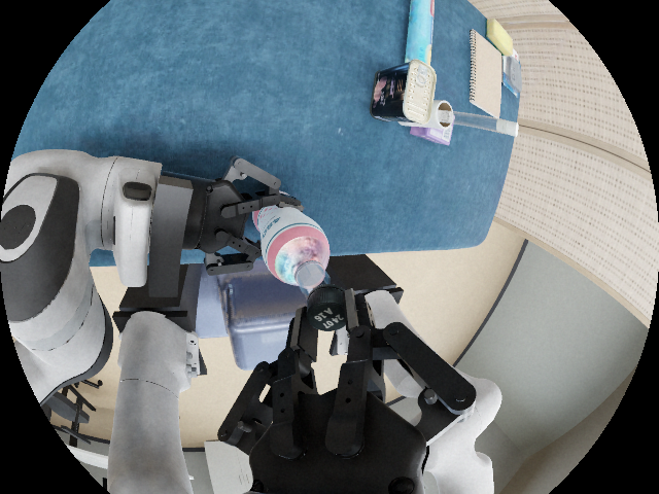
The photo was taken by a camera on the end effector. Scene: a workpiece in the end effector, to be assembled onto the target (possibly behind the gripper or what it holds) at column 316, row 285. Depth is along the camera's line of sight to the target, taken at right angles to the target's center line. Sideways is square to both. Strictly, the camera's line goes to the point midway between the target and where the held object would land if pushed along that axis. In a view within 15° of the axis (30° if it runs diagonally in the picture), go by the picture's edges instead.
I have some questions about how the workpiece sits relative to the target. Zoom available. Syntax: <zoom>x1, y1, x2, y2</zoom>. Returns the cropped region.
<zoom>270, 230, 380, 340</zoom>
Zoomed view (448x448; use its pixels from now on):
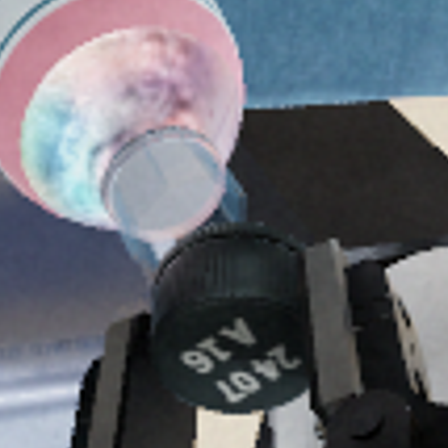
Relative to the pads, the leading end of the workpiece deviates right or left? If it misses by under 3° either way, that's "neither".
neither
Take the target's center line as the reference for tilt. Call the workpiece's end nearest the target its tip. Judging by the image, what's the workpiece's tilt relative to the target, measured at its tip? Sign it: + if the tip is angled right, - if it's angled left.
20°
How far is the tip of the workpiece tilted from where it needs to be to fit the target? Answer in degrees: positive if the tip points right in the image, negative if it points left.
+20°
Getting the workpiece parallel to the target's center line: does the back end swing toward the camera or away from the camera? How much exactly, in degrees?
away, 10°
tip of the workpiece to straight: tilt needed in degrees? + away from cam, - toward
-10°
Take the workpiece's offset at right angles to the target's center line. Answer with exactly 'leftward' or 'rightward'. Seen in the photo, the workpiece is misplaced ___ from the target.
rightward
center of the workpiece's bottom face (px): (238, 288)
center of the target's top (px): (189, 228)
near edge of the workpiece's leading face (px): (206, 225)
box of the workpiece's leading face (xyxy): [153, 221, 323, 348]
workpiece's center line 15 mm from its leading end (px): (238, 346)
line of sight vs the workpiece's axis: 41°
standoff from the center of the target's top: 19.4 mm
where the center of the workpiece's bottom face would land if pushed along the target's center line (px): (201, 227)
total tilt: 22°
